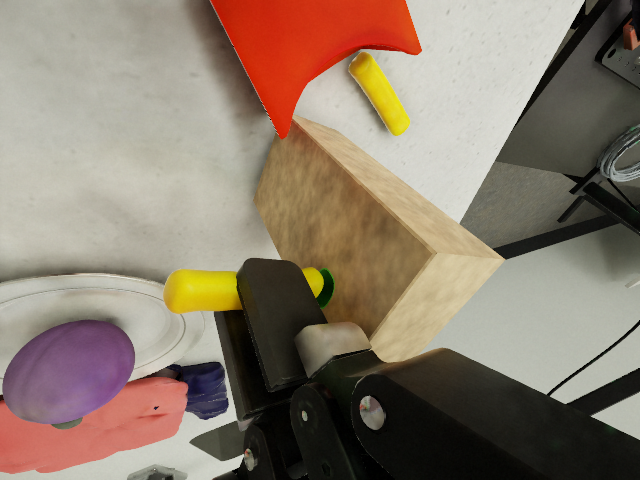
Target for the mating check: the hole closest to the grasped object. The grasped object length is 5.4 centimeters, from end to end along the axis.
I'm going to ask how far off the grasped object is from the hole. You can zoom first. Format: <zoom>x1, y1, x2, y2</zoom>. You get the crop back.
<zoom>150, 190, 380, 420</zoom>
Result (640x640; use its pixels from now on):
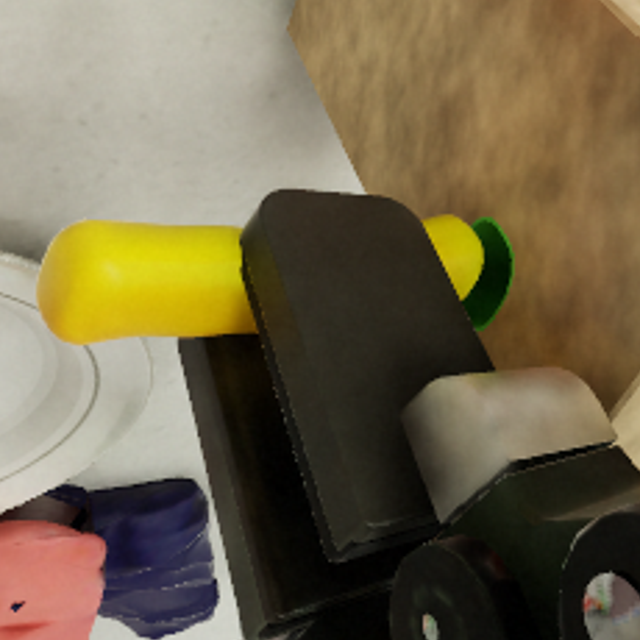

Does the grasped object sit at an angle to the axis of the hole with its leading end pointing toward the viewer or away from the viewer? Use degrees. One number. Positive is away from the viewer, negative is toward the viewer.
11

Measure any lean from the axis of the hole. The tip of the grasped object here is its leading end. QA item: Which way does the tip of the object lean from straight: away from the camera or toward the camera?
The tip leans 11° away from the camera.

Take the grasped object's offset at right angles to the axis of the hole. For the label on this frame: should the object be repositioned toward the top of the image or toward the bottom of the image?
Bottom

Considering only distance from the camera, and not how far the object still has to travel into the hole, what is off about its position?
It is too far from the camera

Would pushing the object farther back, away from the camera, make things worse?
Yes

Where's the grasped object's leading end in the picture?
x=460, y=262

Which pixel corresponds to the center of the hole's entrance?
x=479, y=274

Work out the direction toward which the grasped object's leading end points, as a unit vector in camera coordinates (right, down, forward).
[0.70, 0.07, 0.71]

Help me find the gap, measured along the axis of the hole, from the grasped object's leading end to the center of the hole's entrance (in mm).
0.9

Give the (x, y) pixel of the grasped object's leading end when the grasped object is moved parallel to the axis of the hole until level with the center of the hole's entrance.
x=465, y=262

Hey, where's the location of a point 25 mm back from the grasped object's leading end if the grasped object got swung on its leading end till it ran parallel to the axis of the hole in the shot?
x=293, y=262

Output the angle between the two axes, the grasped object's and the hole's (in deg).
11

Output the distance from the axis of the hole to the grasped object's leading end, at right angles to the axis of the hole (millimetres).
3.9
